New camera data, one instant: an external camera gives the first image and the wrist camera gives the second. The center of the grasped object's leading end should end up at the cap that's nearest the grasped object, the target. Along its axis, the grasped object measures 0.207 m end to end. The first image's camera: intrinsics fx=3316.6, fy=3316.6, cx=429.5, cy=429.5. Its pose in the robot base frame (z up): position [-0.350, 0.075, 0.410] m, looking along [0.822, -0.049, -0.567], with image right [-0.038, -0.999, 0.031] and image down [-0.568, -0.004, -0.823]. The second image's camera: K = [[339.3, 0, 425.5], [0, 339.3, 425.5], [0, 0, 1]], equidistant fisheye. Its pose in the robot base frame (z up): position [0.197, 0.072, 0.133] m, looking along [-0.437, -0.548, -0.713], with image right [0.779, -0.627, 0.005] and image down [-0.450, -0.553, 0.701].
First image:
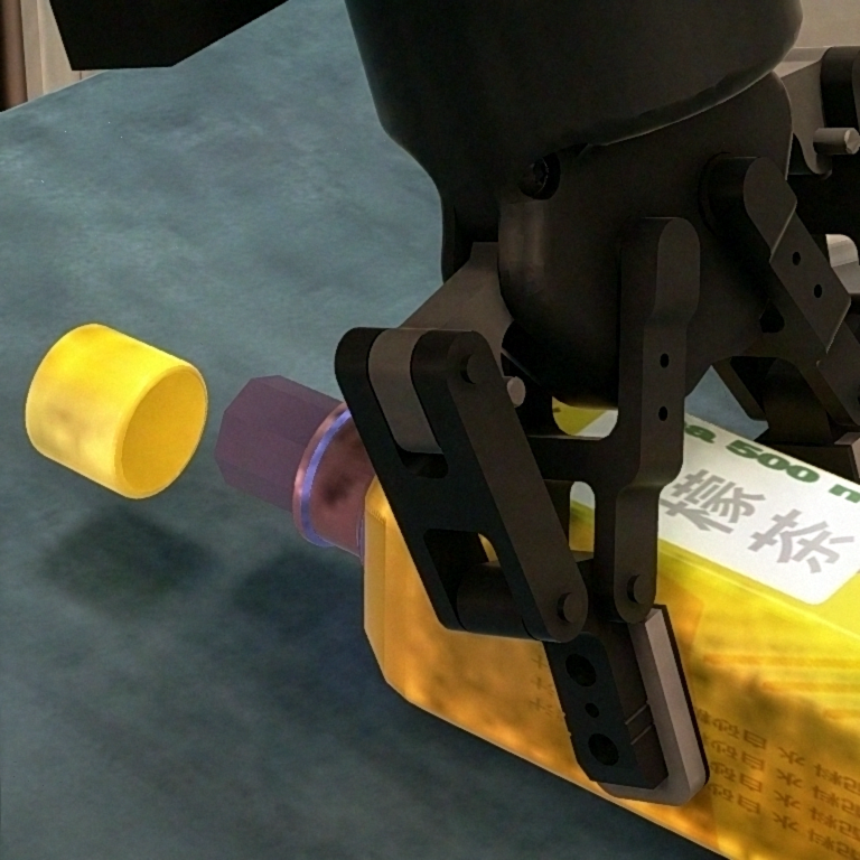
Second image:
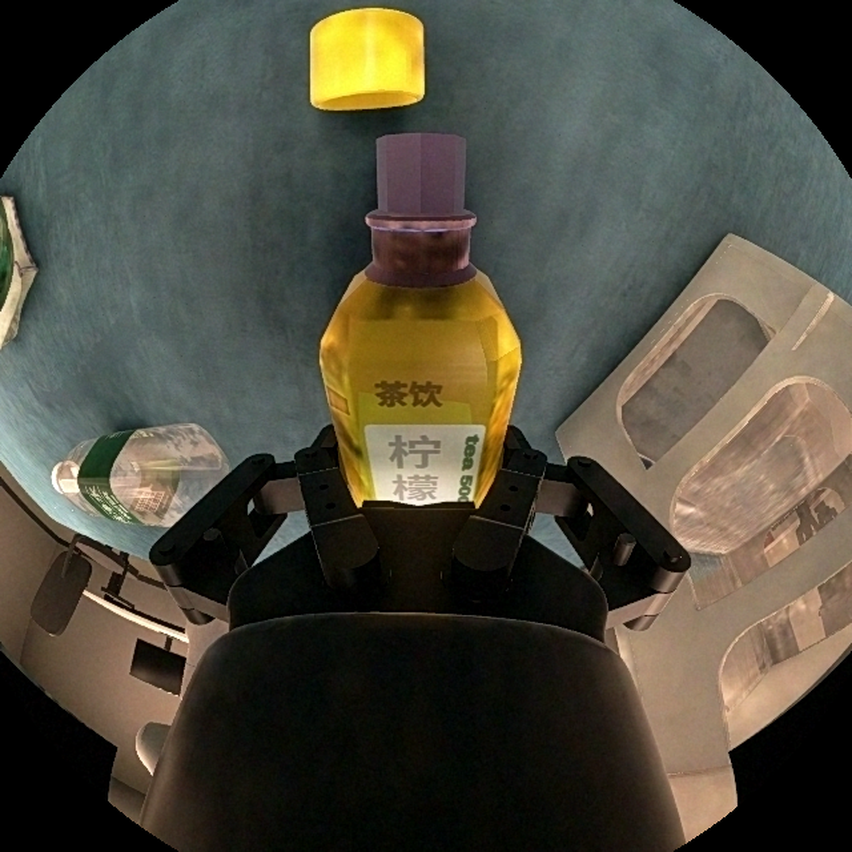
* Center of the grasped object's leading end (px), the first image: (252, 429)
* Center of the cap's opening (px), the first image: (163, 432)
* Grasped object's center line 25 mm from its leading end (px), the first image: (349, 472)
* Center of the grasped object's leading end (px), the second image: (421, 136)
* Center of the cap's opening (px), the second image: (367, 101)
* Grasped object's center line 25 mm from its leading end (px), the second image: (420, 218)
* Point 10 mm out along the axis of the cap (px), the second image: (368, 134)
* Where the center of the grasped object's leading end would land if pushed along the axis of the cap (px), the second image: (421, 100)
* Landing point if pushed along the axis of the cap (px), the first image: (209, 408)

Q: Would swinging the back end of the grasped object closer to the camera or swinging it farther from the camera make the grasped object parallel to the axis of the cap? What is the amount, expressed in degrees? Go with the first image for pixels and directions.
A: 1° farther

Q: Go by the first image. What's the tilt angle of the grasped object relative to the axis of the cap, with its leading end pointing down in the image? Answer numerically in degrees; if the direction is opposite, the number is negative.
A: 1

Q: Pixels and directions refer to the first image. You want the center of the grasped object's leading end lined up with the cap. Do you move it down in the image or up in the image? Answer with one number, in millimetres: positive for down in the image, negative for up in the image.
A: 8.2

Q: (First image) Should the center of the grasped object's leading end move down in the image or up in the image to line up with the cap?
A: Down

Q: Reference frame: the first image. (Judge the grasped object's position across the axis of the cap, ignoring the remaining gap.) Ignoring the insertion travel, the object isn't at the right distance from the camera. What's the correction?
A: Bring it closer to the camera.
